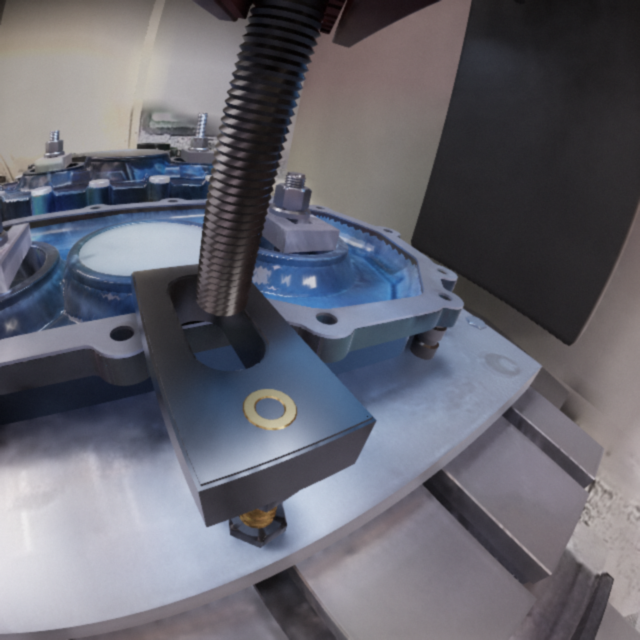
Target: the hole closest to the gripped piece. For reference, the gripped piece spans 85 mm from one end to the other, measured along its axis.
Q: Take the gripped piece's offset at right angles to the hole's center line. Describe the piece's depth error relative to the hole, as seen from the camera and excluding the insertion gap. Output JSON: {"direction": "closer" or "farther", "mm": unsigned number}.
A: {"direction": "farther", "mm": 1.3}

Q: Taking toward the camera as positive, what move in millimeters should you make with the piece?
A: 1.3 mm

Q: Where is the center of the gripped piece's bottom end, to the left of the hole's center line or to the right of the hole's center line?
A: right

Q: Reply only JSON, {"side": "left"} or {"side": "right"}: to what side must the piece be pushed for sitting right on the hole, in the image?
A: {"side": "left"}

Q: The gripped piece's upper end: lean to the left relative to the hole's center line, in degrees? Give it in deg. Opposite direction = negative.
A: -4

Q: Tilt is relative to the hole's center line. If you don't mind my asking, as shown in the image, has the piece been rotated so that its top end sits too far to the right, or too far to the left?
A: Its top end sits 4° too far to the right.

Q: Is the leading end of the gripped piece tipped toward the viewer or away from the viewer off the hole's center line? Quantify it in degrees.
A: 10 degrees away
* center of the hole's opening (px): [211, 313]
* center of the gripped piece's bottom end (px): [221, 298]
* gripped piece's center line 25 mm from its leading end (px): [234, 218]
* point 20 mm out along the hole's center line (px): [214, 247]
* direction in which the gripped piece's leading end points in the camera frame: [-0.30, 0.72, 0.63]
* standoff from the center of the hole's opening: 4.5 mm
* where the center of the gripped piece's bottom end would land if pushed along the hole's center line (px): [221, 311]
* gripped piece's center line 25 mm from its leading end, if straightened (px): [228, 211]
